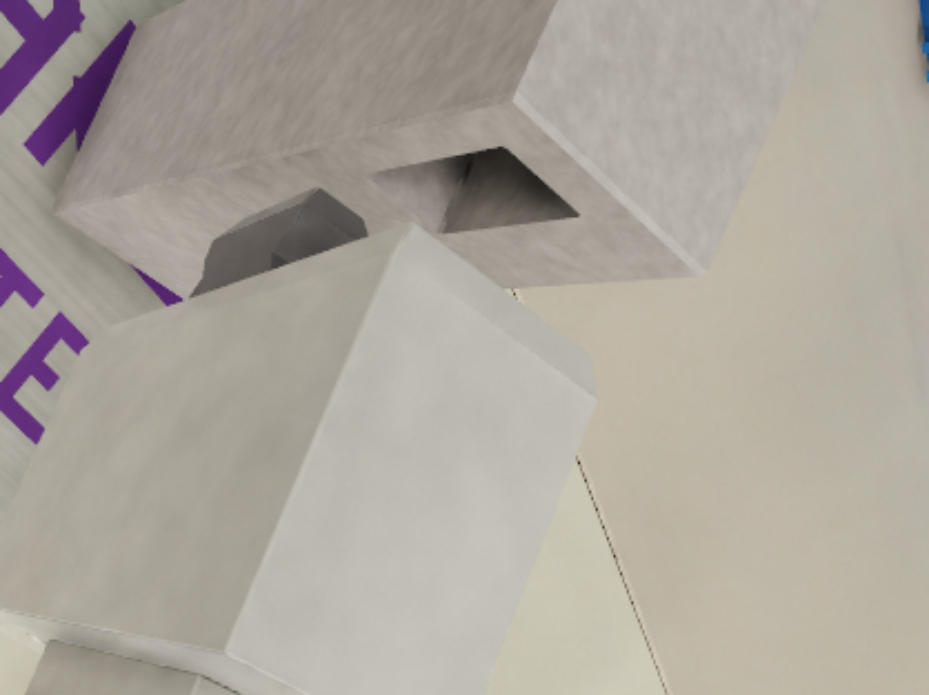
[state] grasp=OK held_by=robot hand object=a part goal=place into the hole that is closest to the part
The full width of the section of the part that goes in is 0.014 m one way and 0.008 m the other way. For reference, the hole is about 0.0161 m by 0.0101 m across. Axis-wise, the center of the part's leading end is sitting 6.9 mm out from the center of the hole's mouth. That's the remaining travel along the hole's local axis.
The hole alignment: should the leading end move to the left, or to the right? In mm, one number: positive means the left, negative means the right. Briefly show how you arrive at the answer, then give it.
Leading end at (303, 217), hole at (468, 194)
Gap along the axis ≈ 6.9 mm
Pushed straight in, it lands at (337, 144)
Its miss has a component of 140.5 px to the left
Scale that way ≈ 11.92 px/mm
Offset = 140.5 / 11.92 = 11.8 mm
Answer: -11.8

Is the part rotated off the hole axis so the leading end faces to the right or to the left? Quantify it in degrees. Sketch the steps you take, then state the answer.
Leading end at (303, 217)
30 mm back along its center line: (165, 536)
If it were straight, that would be at (156, 537)
The difference has a component of 9.3 px to the right
At about 12.05 px/mm, that's 9.3 / 12.05 = 0.8 mm
Its tail end leans asin(0.8 / 30) = 2° that way, so its leading end points to the left
Answer: Left, 2 degrees

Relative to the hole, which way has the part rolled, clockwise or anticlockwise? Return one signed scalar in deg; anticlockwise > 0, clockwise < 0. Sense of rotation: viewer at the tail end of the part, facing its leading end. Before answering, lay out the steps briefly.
Across its leading end, its midline runs from (274, 196) to (331, 237)
Matched to the hole, that would run from (276, 195) to (329, 238)
So it's rolled about 6° anticlockwise
Answer: +6

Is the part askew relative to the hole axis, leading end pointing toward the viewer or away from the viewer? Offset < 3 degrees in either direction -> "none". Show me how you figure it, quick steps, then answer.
If it were straight, the part would be seen about 68° from end-on
It's seen about 63° from end-on
Its tail end leans 68 - 63 = 5° toward the viewer, so its leading end points away from the viewer
Answer: Away

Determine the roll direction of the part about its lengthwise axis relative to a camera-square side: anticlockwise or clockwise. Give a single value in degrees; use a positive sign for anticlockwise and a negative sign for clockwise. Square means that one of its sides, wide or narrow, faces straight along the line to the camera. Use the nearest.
-26
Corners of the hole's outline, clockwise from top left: (364, 174), (503, 145), (582, 216), (438, 234)
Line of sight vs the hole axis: 65 degrees
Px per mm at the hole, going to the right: 12.1
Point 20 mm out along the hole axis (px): (370, 410)
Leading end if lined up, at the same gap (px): (434, 268)
